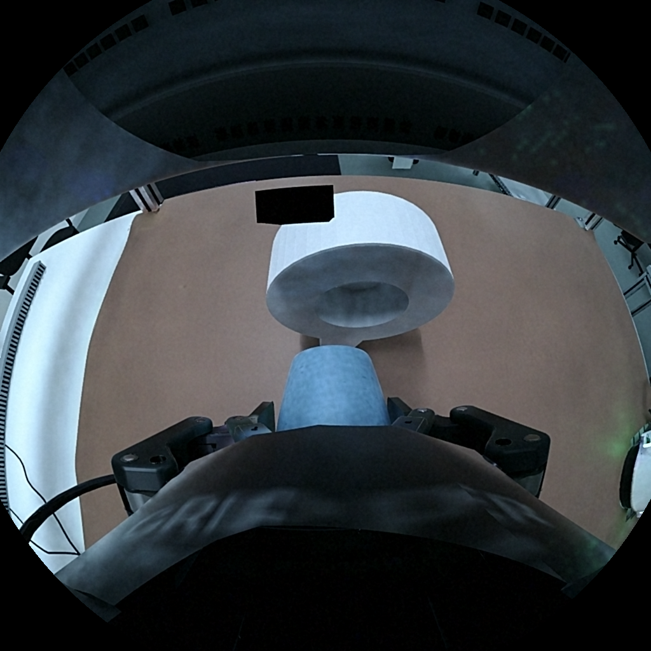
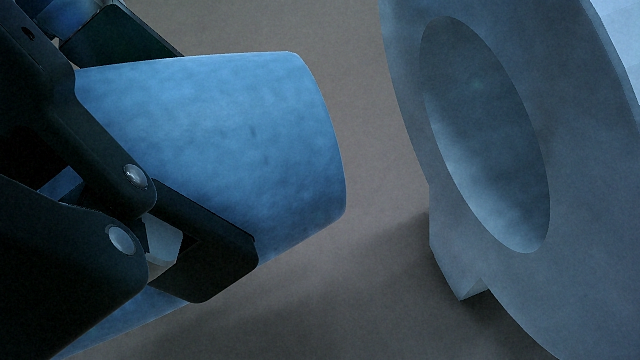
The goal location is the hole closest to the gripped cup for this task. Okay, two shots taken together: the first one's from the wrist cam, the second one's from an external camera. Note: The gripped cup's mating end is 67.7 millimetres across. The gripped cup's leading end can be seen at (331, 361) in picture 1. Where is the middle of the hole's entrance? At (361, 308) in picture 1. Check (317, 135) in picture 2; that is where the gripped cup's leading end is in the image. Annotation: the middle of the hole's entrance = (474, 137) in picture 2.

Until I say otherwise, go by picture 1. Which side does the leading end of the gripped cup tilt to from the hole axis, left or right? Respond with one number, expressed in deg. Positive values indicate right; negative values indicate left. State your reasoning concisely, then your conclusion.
Leading end at (331, 361)
30 mm back along its center line: (333, 404)
If it were straight, that would be at (332, 405)
The difference has a component of 1.2 px right
At about 1.56 px/mm, that's 1.2 / 1.56 = 0.8 mm
Its rear end leans asin(0.8 / 30) = 2° that way, so its leading end points left
So: -2

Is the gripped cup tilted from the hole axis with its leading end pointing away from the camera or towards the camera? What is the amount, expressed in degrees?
7° away

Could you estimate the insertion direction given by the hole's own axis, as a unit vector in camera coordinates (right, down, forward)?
[-0.01, -0.91, 0.41]

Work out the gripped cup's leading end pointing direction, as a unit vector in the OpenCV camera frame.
[-0.03, -0.85, 0.52]

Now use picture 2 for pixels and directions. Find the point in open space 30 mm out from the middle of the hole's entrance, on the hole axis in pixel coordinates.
(378, 175)

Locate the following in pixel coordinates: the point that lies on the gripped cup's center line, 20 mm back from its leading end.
(255, 154)

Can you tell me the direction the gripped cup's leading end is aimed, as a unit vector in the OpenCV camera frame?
[0.94, -0.30, 0.18]

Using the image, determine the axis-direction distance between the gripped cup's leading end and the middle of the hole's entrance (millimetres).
40.4

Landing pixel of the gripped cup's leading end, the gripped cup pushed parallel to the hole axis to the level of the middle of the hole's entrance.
(436, 89)

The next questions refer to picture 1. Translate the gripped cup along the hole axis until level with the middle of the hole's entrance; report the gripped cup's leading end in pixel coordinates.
(330, 308)
